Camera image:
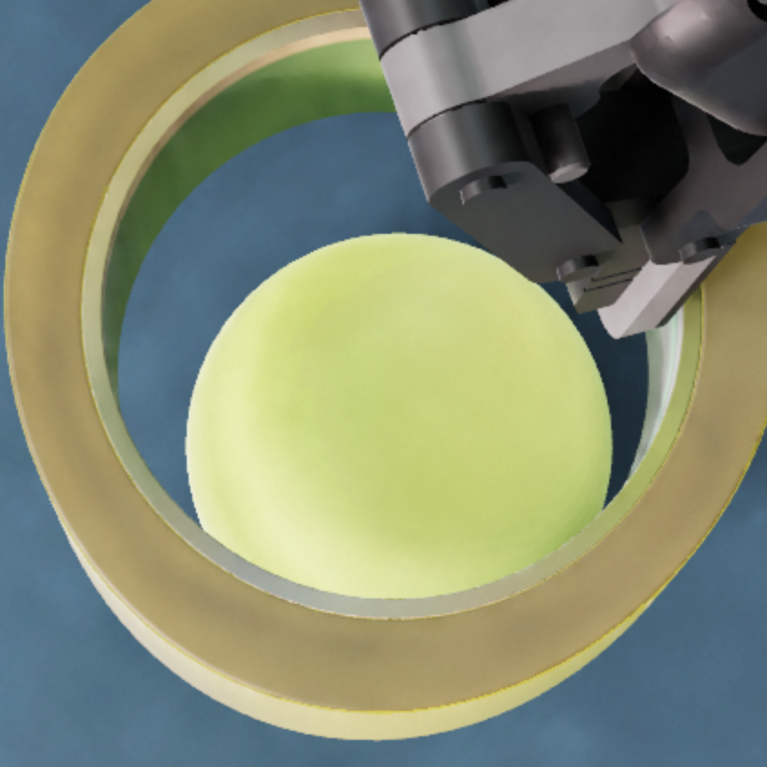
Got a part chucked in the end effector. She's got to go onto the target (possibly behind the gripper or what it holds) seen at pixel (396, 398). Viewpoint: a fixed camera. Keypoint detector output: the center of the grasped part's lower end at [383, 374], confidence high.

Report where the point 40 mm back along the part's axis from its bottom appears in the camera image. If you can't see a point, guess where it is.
[391, 325]
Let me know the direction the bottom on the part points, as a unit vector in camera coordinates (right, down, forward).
[-0.01, 0.15, 0.99]
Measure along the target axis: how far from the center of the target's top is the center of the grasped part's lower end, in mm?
Can't tell exactly from nearly end-on: probably 0 to 17 mm. A look from the side would settle it.
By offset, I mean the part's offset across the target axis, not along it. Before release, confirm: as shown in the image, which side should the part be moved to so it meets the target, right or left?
Right
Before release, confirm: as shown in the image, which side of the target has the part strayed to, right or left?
Left
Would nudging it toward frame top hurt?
Yes
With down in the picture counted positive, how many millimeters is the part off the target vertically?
-1.0 mm
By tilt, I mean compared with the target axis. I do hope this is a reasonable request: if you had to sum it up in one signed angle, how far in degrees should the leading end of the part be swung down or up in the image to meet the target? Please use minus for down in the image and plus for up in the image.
-4°
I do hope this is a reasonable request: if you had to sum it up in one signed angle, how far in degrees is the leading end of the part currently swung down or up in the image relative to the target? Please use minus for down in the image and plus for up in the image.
+4°
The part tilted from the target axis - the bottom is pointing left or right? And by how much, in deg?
left, 2 degrees
